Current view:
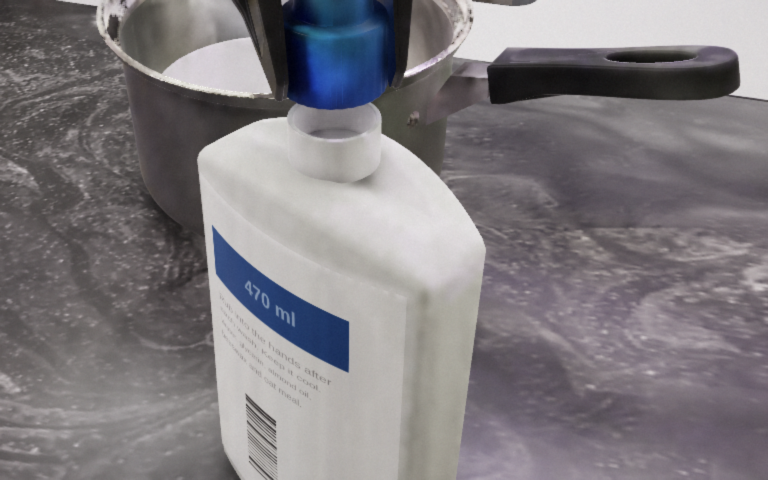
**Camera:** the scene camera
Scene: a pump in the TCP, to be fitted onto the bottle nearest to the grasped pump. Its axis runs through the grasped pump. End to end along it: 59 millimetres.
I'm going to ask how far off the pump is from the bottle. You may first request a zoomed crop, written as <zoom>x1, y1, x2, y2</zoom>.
<zoom>220, 0, 440, 220</zoom>
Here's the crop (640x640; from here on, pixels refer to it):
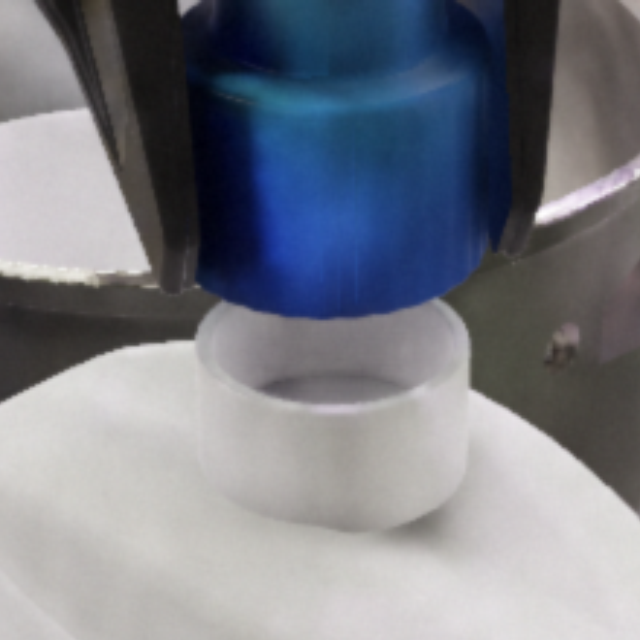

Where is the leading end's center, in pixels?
(329, 244)

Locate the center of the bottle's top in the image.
(332, 338)

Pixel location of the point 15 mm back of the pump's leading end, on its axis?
(328, 100)

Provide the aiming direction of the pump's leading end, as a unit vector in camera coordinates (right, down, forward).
[-0.02, 0.80, 0.60]

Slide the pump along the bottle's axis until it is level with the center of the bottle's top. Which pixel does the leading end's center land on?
(330, 312)

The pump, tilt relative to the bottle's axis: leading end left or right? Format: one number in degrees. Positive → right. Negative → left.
0

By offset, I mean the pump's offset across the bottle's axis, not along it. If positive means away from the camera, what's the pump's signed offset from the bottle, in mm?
+5.0 mm

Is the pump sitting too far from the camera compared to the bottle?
Yes
